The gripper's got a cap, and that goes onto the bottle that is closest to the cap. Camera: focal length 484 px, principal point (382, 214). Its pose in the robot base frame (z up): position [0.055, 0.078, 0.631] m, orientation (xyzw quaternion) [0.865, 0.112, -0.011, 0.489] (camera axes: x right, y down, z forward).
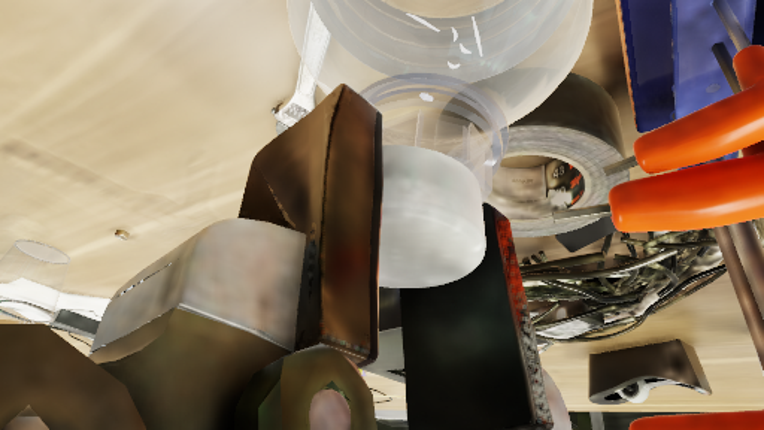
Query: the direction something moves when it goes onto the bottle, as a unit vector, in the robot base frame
[0.00, 0.00, -1.00]

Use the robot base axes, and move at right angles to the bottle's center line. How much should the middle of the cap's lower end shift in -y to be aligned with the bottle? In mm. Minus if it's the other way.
-1

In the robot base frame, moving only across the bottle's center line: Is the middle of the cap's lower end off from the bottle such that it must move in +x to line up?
Yes

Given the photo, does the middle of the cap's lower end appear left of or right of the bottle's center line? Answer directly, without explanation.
Left

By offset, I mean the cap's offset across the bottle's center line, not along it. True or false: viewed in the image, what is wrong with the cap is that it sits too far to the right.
False

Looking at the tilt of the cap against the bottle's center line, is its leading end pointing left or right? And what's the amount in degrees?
Left, 3°

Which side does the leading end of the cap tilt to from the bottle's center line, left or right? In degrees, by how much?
Left, 3°

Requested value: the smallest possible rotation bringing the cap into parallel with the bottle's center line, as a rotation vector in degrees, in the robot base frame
[0, -3, 0]
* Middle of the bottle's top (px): (424, 190)
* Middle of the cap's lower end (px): (398, 196)
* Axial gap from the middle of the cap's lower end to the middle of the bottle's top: 2 mm
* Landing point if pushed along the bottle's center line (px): (399, 187)
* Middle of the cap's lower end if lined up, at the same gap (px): (423, 199)
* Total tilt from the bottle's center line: 3°
